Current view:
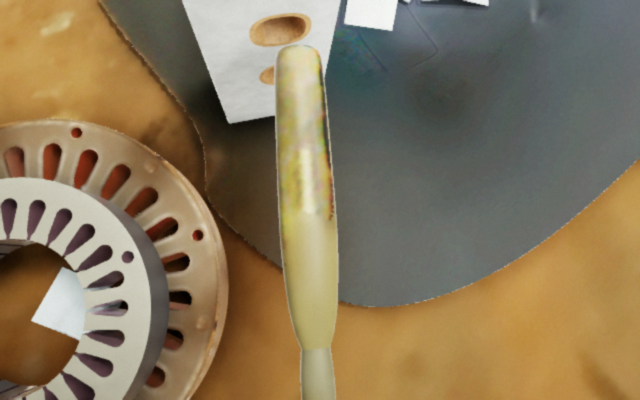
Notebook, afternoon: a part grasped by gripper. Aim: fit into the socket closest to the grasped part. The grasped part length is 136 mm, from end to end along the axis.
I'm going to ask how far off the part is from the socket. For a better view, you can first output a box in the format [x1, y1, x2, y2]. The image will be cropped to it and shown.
[150, 0, 470, 320]
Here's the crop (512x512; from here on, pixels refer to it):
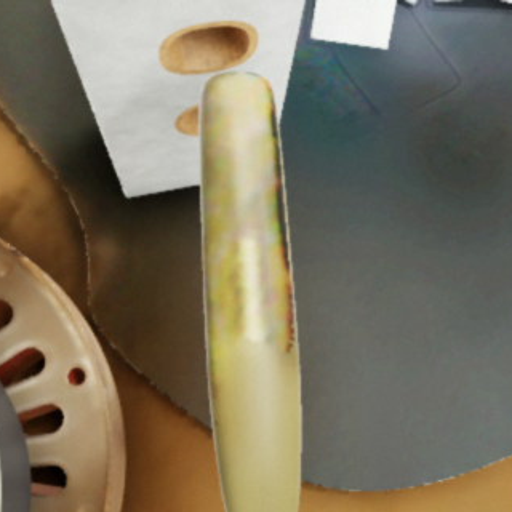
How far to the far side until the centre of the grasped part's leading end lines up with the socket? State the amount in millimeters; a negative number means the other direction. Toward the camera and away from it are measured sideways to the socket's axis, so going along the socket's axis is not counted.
4.0
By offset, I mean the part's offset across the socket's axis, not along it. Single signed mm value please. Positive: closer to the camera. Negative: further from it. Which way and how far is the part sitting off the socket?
4.0
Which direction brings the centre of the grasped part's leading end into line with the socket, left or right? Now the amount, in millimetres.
3.1 mm left
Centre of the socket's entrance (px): [209, 49]
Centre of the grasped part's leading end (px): [236, 81]
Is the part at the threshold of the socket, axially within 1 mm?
No
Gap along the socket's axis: 8.9 mm
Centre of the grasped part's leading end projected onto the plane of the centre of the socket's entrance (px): [224, 31]
